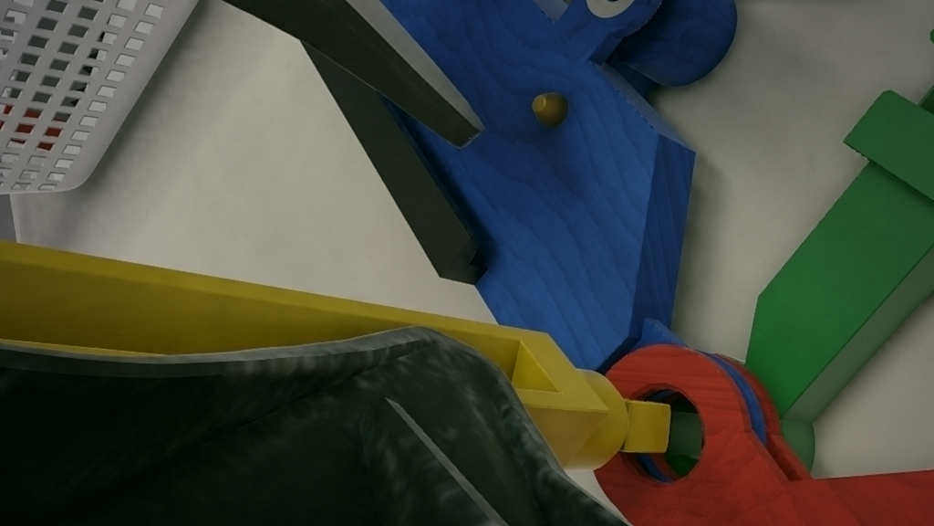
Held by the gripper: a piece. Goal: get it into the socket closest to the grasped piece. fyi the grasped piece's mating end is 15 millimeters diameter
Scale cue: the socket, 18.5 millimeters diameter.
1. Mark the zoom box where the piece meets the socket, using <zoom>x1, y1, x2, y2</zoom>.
<zoom>450, 206, 770, 526</zoom>
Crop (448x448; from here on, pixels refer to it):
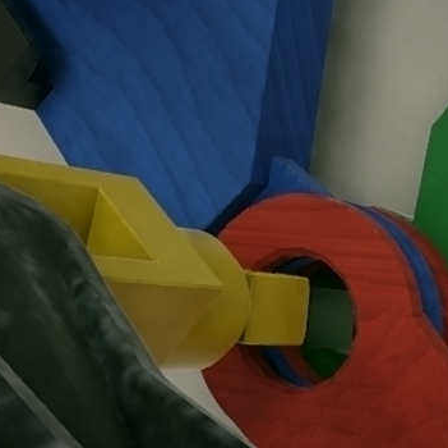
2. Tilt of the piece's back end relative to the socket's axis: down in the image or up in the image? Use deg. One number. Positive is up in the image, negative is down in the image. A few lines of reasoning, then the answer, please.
Leading end at (270, 304)
30 mm back along its center line: (134, 296)
If it were straight, that would be at (135, 293)
The difference has a component of 2.7 px down in the image
At about 8.29 px/mm, that's 2.7 / 8.29 = 0.3 mm
Its back end leans asin(0.3 / 30) = 1° that way, so its leading end points up in the image
Answer: -1
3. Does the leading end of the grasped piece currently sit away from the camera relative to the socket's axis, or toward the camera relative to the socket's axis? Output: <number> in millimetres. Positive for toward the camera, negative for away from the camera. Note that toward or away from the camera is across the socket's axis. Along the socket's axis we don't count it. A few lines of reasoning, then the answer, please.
Leading end at (270, 304), socket at (293, 320)
Gap along the axis ≈ 3.1 mm
Pushed straight in, it lands at (282, 305)
Its miss has a component of 11.2 px away from the camera
Scale that way ≈ 6.15 px/mm
Offset = 11.2 / 6.15 = 1.8 mm
Answer: -1.8
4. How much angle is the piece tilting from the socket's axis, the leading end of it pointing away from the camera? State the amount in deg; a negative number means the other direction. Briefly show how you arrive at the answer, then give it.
If it were straight, the piece would be seen about 33° from end-on
It's seen about 33° from end-on
Its back end leans 33 - 33 = 0°
Answer: 0
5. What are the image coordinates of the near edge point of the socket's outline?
(354, 325)
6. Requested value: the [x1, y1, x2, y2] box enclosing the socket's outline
[236, 251, 354, 390]
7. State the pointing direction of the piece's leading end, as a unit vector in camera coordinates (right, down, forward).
[0.70, 0.16, 0.70]
